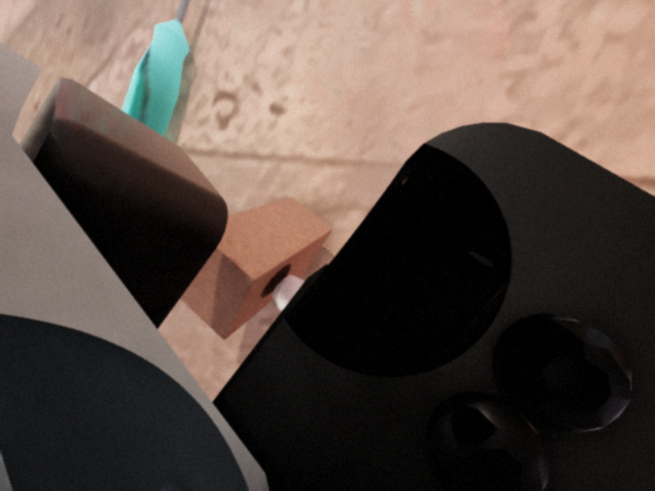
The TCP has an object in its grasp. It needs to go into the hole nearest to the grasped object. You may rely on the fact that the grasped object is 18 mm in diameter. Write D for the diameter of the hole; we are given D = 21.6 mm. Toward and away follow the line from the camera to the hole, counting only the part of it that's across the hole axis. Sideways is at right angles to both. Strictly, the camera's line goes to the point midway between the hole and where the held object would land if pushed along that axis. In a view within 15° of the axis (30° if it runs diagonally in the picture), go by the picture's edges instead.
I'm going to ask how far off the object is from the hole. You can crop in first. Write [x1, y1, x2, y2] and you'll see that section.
[210, 230, 320, 340]
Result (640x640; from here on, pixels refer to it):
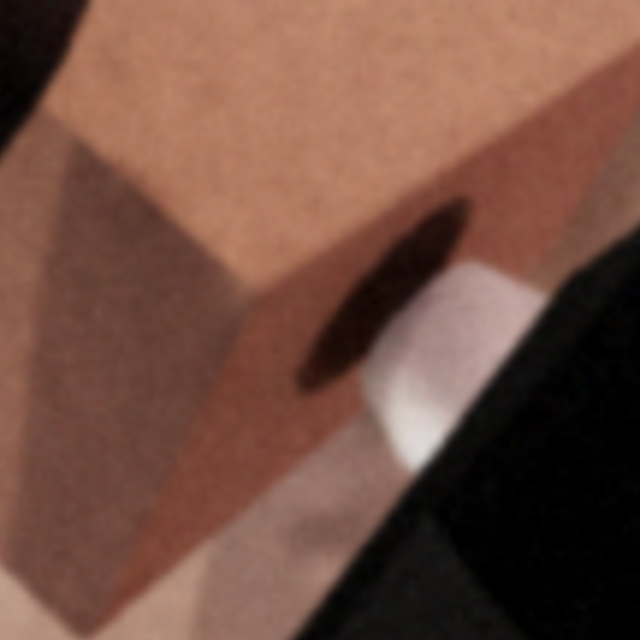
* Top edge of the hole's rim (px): (472, 198)

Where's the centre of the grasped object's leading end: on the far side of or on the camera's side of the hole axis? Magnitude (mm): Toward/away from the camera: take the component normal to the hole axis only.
Hard to tell from this view: somewhere between 8 mm to the camera's side and 2 mm to the far side. A closer look or another angle would help.
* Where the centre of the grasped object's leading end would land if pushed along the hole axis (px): (387, 295)
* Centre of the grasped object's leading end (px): (422, 326)
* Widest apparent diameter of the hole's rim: 260 px
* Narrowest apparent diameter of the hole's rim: 56 px

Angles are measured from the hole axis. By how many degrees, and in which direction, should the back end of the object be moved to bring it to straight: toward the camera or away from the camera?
7°, away from the camera

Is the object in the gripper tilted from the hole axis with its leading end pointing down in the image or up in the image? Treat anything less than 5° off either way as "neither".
neither
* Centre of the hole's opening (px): (387, 296)
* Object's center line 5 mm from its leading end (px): (464, 365)
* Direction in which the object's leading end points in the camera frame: [-0.75, -0.60, 0.28]
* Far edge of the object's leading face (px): (441, 343)
